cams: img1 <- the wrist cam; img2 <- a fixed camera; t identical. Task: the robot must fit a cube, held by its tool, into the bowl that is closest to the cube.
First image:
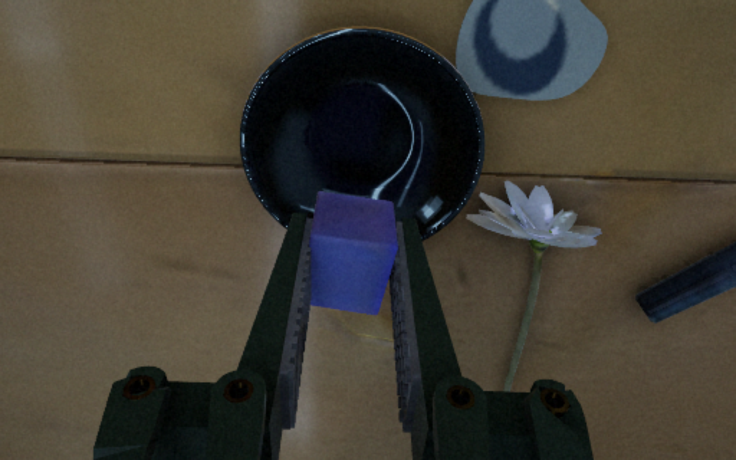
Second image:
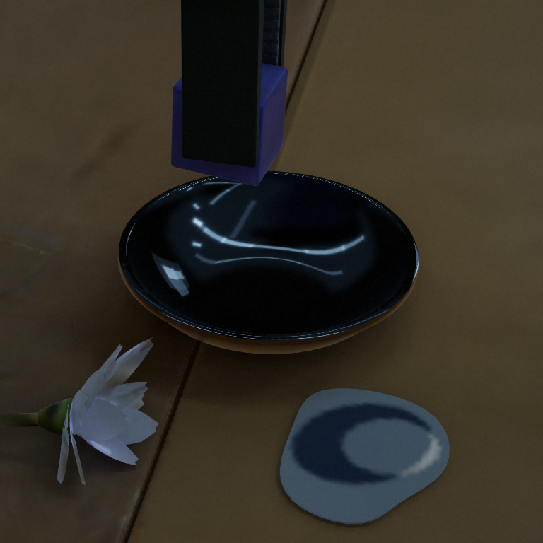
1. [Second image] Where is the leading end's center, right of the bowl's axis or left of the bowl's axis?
Left
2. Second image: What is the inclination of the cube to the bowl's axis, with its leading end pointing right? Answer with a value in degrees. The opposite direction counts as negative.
0
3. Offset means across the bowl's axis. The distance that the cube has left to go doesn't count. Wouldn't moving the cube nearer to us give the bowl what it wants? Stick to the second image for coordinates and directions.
Yes
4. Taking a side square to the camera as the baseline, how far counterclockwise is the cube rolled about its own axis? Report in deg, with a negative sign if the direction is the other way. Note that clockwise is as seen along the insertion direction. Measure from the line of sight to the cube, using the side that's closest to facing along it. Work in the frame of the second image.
-20
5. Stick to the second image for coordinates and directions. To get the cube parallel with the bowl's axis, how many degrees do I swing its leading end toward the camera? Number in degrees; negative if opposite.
-1
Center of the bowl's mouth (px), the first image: (363, 157)
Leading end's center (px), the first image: (348, 228)
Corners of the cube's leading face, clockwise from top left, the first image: (318, 187), (393, 200), (375, 265), (306, 254)
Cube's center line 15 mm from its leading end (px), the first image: (347, 251)
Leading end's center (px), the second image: (229, 157)
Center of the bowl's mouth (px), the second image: (269, 248)
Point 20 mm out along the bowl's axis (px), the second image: (272, 197)
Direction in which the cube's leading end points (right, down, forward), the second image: [-0.05, 0.82, 0.56]
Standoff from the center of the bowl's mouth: 29.4 mm
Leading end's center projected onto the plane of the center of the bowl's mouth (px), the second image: (225, 232)
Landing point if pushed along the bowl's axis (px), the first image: (349, 191)
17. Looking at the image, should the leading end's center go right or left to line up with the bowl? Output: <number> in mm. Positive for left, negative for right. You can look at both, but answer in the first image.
-6.1
